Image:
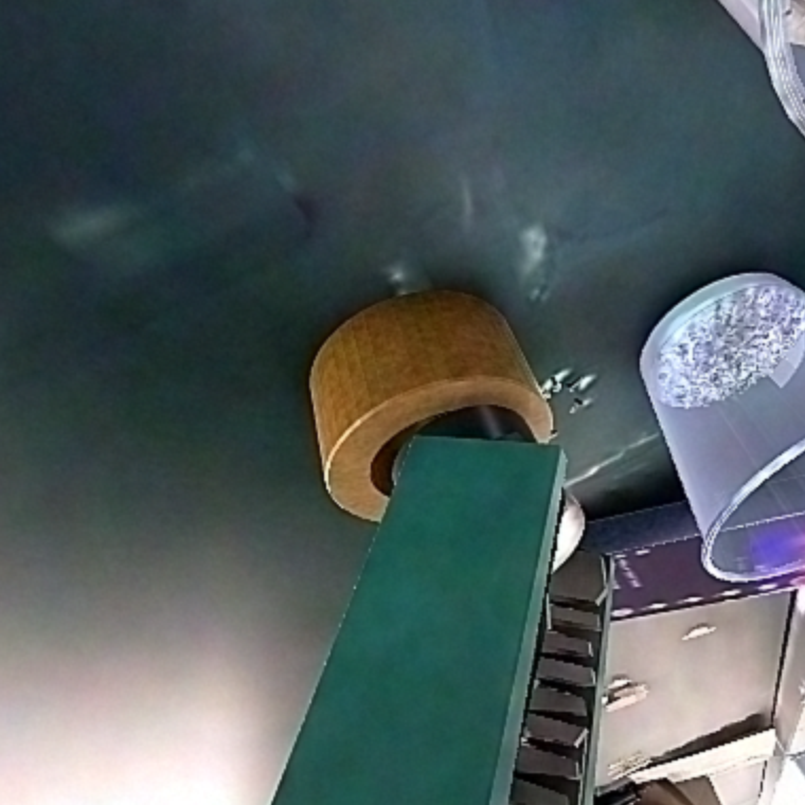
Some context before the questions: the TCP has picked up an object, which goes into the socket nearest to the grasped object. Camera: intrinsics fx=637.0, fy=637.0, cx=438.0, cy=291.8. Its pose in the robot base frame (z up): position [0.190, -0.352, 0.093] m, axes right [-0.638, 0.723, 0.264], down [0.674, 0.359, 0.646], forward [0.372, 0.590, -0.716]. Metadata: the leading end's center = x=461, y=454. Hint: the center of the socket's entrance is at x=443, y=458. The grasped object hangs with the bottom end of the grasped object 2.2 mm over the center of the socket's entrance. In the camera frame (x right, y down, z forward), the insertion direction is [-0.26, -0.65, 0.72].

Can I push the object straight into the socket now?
No. Swing the object's tail end 3° left and 5° away from the camera, pivoting on its leading end. Move the object 3.6 mm left and 2.8 mm away from the camera. Then guide it straight in.
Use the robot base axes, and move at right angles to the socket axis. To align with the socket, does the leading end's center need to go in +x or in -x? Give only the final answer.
+x
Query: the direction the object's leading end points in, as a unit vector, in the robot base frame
[0.09, 0.04, -0.99]
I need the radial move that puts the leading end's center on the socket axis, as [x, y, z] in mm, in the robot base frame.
[4.6, 0.0, 0.0]
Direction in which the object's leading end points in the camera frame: [-0.29, -0.57, 0.77]
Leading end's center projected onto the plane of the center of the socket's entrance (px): x=458, y=445
